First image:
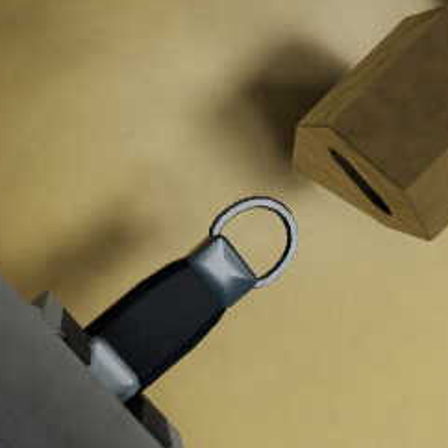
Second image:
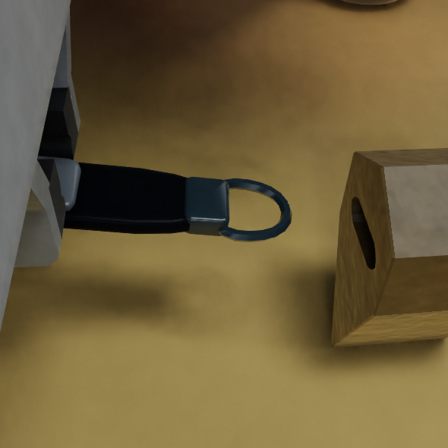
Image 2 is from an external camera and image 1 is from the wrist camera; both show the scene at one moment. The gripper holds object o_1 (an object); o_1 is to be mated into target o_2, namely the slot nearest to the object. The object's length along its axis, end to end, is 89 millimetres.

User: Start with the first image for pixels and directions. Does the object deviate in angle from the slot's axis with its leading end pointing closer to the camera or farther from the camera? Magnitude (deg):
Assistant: Farther, 7°
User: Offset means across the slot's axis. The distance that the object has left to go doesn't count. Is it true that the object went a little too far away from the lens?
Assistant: No
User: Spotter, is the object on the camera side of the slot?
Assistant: Yes
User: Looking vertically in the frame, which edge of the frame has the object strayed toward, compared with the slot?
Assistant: The top edge
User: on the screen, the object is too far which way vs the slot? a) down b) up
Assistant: b
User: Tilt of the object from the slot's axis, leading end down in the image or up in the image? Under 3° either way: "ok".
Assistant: Down
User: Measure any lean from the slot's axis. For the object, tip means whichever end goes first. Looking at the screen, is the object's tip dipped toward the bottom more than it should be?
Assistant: Yes
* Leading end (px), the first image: (290, 211)
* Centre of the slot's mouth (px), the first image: (359, 181)
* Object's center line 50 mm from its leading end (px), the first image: (124, 350)
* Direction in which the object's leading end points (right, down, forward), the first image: [0.77, -0.64, 0.05]
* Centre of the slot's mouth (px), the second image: (362, 232)
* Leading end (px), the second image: (292, 213)
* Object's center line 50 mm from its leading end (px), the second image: (84, 195)
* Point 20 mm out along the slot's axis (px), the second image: (282, 236)
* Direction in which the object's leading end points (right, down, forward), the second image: [0.99, 0.07, 0.15]
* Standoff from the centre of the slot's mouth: 1.6 cm
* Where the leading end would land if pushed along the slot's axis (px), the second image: (356, 210)
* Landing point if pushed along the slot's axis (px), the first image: (342, 160)
